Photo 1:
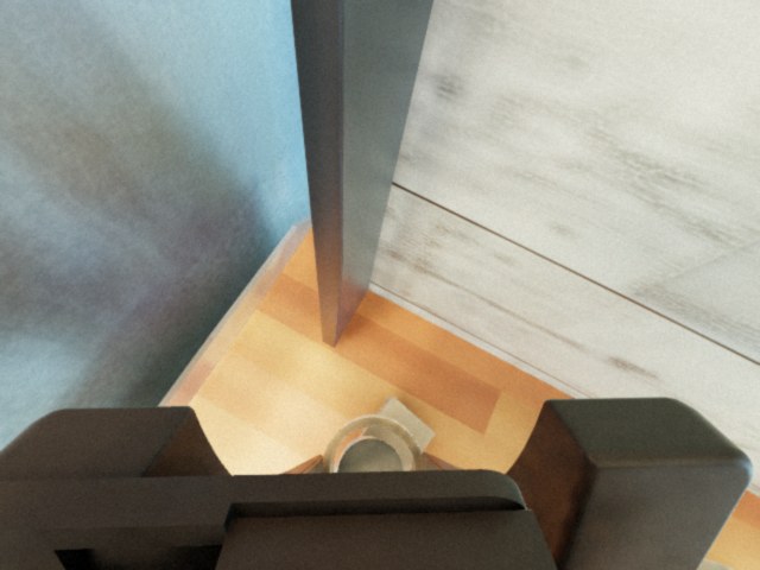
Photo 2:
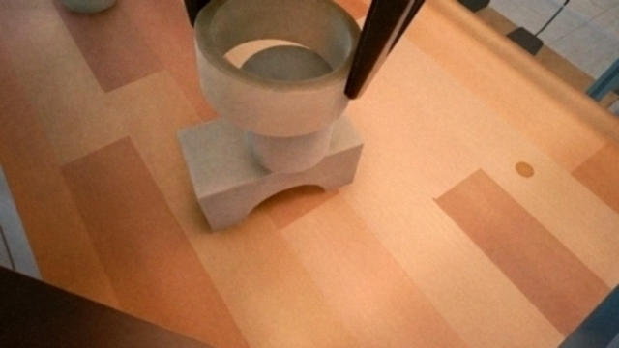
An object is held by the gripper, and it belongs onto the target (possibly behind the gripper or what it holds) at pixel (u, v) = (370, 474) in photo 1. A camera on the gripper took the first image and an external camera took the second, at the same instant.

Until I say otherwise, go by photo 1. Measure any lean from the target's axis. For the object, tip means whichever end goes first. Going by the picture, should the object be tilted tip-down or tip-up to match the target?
tip-down
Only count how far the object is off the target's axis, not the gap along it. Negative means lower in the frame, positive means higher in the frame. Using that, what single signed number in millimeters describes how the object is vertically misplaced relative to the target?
+4 mm
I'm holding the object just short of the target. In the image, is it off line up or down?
up
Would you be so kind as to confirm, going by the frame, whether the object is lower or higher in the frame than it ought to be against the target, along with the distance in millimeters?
Higher, 4 mm
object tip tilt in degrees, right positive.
4
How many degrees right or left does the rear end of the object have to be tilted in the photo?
4° right.
